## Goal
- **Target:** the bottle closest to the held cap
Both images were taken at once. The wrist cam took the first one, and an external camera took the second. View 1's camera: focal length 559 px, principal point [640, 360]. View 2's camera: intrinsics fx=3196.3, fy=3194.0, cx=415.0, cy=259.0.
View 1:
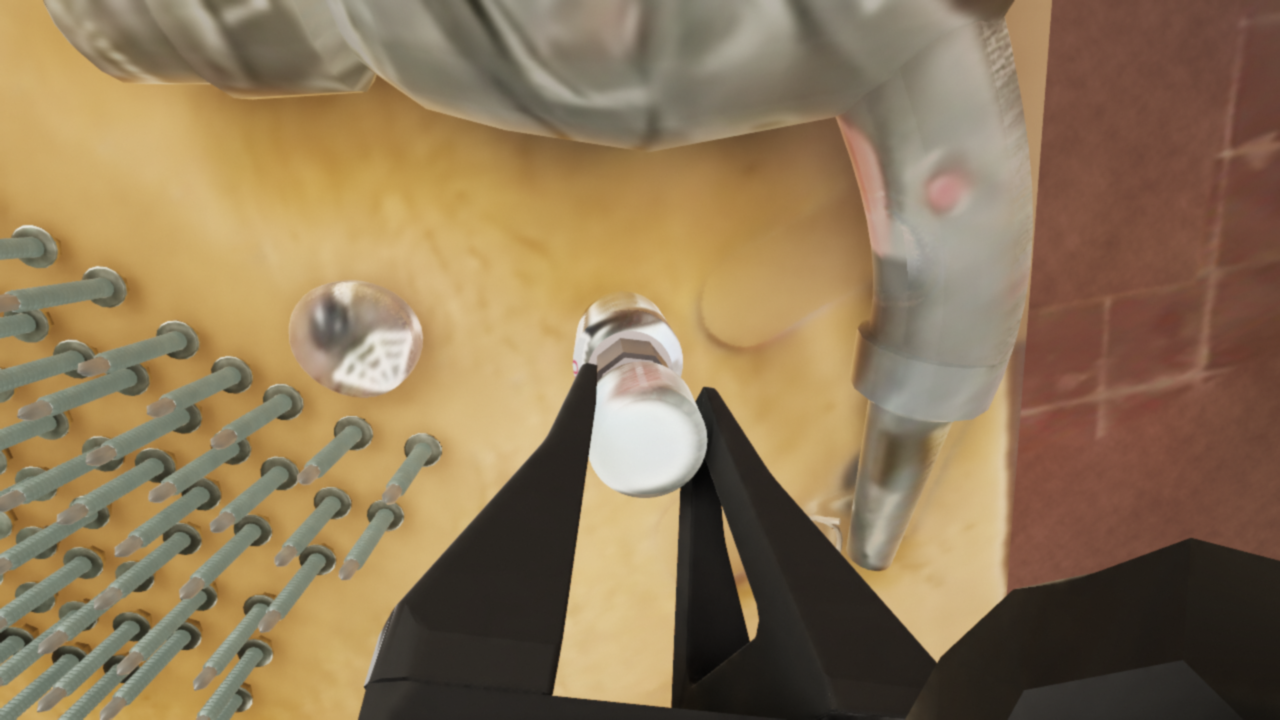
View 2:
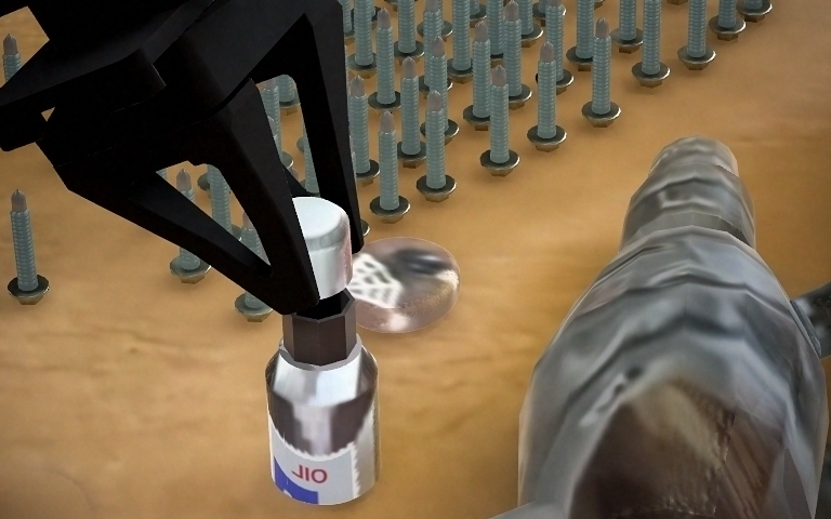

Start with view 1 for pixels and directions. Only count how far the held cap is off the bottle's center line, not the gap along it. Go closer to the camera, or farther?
Closer.
